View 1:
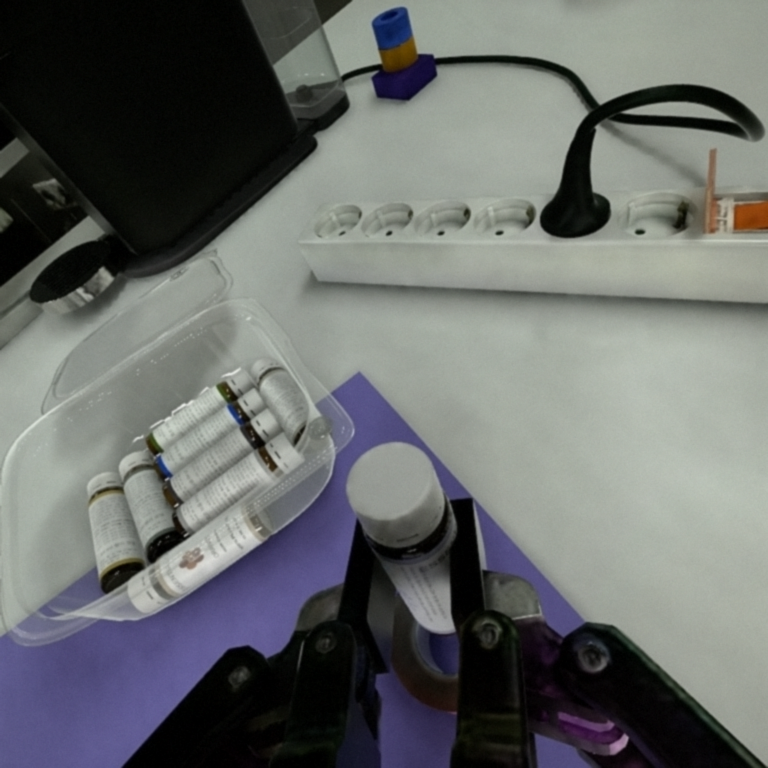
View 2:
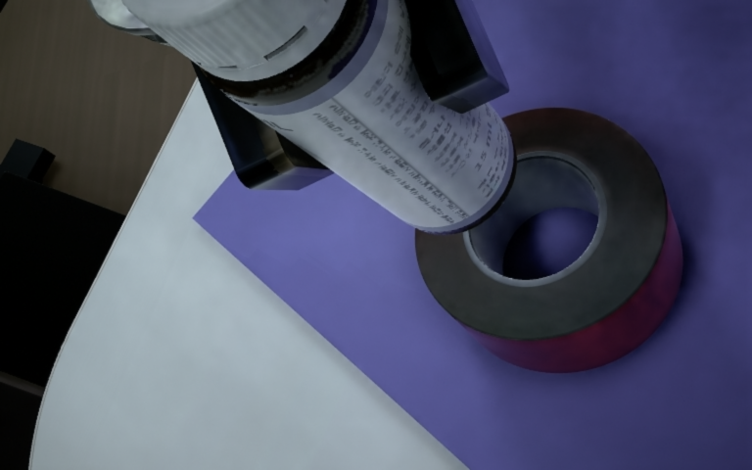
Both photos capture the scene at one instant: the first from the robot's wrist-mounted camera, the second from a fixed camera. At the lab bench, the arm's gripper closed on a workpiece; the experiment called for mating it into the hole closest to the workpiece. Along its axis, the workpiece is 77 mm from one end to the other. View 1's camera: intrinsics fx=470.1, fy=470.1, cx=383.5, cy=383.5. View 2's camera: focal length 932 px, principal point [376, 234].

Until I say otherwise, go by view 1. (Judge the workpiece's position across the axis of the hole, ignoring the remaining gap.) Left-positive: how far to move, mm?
6.2 mm

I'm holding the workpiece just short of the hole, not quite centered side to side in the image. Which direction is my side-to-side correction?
Leftward.

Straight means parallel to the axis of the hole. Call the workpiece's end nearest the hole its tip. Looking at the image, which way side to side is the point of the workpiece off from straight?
Left

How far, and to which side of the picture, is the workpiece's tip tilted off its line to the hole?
2° to the left

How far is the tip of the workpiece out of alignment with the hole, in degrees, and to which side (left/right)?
2 degrees, left

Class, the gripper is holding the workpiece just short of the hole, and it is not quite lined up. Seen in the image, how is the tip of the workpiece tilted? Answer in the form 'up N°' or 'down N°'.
down 8°

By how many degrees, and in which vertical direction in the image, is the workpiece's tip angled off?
8° down

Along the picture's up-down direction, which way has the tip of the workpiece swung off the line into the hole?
Downward

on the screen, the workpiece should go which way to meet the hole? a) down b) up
a
